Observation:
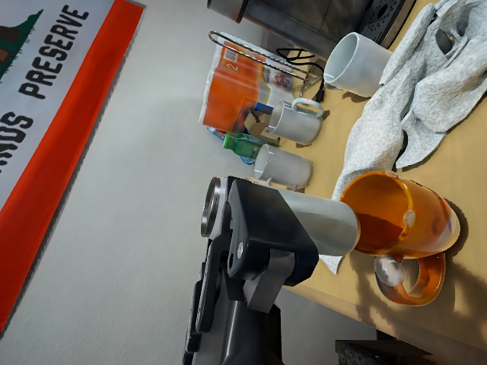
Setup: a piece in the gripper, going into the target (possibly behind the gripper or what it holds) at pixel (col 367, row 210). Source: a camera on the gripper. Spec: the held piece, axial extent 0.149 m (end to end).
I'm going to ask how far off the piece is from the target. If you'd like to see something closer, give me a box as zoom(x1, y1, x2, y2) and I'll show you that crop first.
zoom(170, 40, 470, 340)
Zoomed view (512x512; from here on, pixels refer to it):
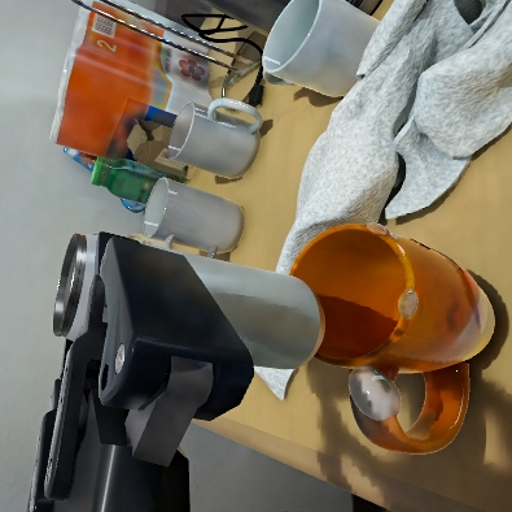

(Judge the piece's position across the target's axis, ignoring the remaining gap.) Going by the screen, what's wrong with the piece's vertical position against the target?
It's low

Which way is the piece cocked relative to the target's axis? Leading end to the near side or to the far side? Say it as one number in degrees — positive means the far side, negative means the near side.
2

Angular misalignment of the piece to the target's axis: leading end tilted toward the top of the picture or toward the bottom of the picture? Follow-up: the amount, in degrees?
up, 1 degree

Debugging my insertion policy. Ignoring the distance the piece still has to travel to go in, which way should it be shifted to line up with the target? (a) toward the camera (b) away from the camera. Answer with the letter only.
a

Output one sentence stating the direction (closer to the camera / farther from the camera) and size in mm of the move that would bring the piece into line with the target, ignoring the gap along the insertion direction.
Move it 15 mm closer to the camera.

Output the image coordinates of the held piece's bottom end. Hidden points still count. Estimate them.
[295, 322]

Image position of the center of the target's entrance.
[336, 291]

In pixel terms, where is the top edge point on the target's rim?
[347, 228]

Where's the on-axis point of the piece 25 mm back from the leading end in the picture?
[262, 317]

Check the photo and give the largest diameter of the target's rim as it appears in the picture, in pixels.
132 px

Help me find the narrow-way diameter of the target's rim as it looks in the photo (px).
115 px

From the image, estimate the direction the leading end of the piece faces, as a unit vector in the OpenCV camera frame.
[0.94, 0.20, 0.28]

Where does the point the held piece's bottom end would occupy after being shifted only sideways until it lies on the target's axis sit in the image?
[321, 288]

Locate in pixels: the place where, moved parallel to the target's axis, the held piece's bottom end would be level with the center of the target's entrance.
[309, 325]
